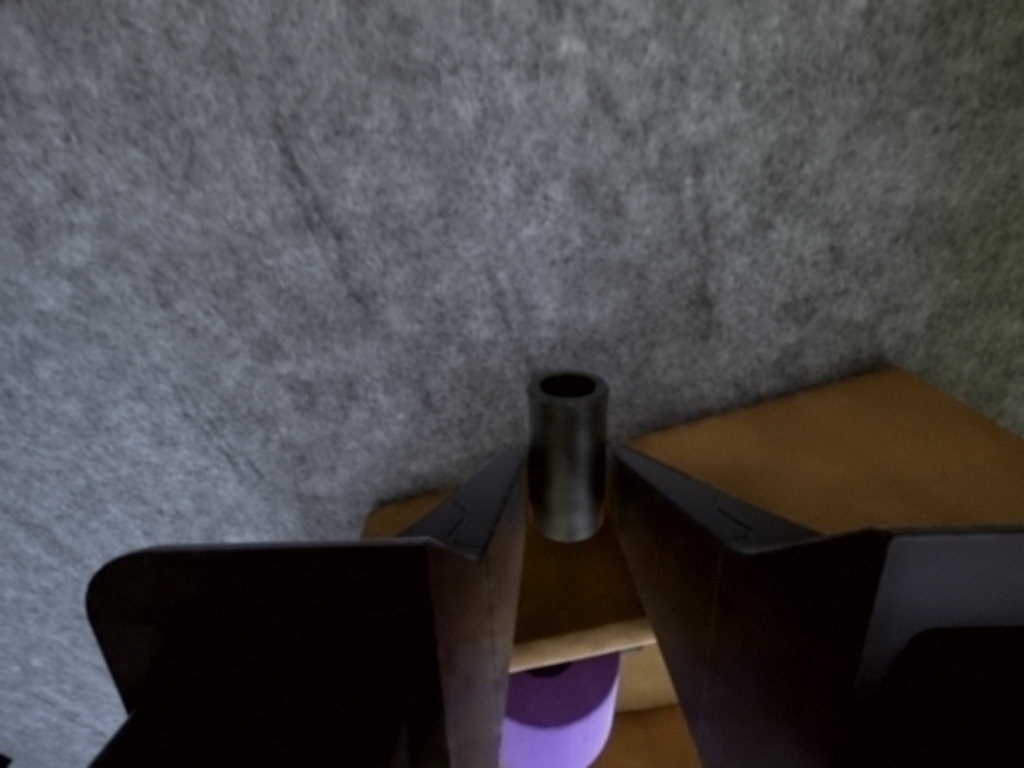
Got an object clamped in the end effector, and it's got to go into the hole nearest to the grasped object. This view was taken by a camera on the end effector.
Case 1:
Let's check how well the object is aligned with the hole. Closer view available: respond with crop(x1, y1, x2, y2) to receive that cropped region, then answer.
crop(280, 320, 720, 760)
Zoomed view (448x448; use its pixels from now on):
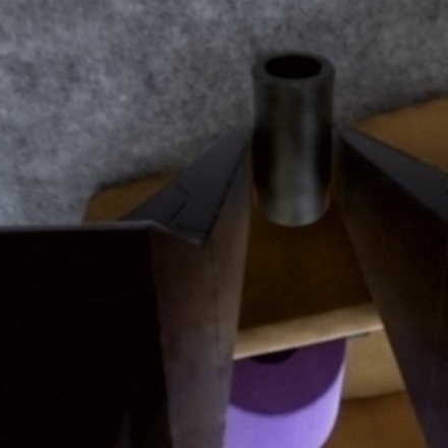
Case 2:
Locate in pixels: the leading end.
[290, 200]
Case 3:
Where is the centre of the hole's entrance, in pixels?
[267, 326]
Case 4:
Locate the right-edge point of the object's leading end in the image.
[328, 202]
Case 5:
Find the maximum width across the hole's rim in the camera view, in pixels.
72
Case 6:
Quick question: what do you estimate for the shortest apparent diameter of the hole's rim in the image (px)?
69
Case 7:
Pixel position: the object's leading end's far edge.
[290, 176]
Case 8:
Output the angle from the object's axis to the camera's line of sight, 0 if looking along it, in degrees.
49.0
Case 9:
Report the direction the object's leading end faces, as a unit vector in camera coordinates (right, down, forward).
[0.04, 0.91, 0.41]
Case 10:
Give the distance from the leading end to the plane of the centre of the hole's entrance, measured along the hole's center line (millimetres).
56.3
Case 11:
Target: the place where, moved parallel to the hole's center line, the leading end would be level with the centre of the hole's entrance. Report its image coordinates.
[285, 334]
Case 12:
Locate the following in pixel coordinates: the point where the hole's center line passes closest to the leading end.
[268, 193]
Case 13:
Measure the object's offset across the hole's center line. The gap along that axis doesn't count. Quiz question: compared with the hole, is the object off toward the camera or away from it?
Toward it
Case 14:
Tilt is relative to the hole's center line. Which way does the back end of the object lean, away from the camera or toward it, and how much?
Away from the camera, 5.1 degrees.
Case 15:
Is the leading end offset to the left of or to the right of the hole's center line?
Right
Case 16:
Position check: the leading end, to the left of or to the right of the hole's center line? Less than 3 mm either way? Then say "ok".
Right
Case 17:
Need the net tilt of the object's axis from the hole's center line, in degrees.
5.2
